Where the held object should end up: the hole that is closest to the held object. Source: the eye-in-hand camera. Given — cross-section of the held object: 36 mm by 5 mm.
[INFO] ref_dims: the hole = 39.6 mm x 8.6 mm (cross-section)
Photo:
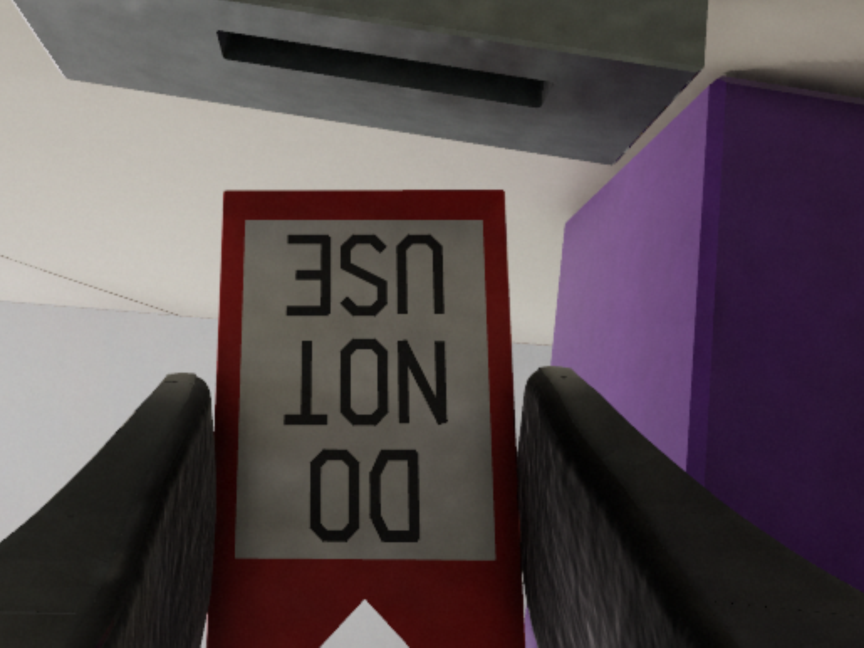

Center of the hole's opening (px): (382,70)
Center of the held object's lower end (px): (363,194)
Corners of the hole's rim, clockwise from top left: (215,29), (555,82), (540,108), (223,59)
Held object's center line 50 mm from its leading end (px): (364,612)
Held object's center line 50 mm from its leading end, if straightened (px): (295,607)
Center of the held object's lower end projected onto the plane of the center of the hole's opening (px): (376,111)
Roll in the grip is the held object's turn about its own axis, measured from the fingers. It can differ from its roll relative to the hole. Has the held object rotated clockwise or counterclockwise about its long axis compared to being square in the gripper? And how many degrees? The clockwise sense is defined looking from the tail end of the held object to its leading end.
Counterclockwise, 1°
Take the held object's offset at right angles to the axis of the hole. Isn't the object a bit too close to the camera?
No
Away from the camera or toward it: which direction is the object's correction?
Toward the camera.
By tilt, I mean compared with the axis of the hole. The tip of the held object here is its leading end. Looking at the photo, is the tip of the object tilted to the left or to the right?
To the left.
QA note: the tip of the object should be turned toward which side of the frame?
Right
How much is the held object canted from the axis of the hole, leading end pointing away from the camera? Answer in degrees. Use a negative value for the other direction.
0
